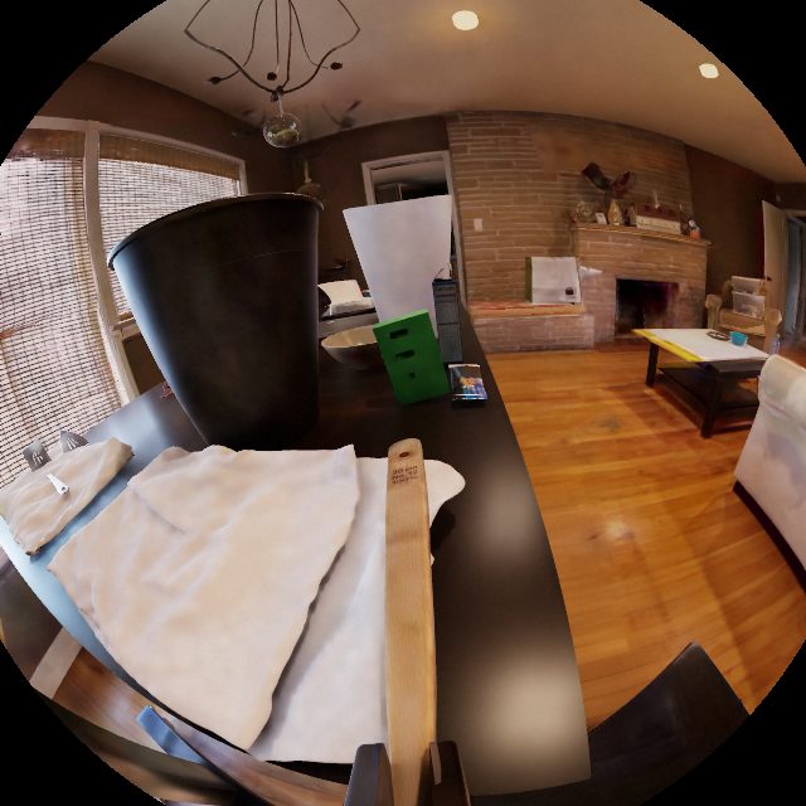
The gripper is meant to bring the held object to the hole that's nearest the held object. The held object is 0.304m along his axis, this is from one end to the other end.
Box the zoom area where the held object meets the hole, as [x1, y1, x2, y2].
[290, 310, 520, 540]
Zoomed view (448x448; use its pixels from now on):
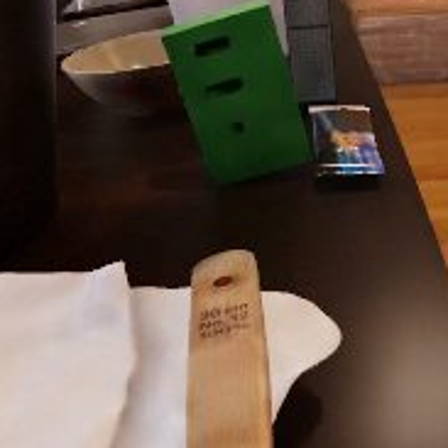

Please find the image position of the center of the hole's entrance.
(224, 88)

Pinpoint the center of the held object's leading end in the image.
(224, 260)

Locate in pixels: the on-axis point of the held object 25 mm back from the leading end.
(225, 298)

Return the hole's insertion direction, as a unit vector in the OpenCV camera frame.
[-0.01, -0.42, 0.91]

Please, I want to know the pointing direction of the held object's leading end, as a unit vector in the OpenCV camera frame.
[-0.01, -0.36, 0.93]

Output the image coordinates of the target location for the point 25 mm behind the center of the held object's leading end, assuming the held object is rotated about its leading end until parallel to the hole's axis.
(225, 302)

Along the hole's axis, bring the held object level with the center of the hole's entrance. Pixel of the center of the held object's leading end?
(220, 93)

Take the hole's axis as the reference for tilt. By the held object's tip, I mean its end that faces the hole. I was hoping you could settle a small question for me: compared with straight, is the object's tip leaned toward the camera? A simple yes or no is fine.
No

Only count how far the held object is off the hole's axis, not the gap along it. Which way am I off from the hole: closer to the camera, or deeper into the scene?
Deeper into the scene.

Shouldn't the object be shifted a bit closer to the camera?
Yes
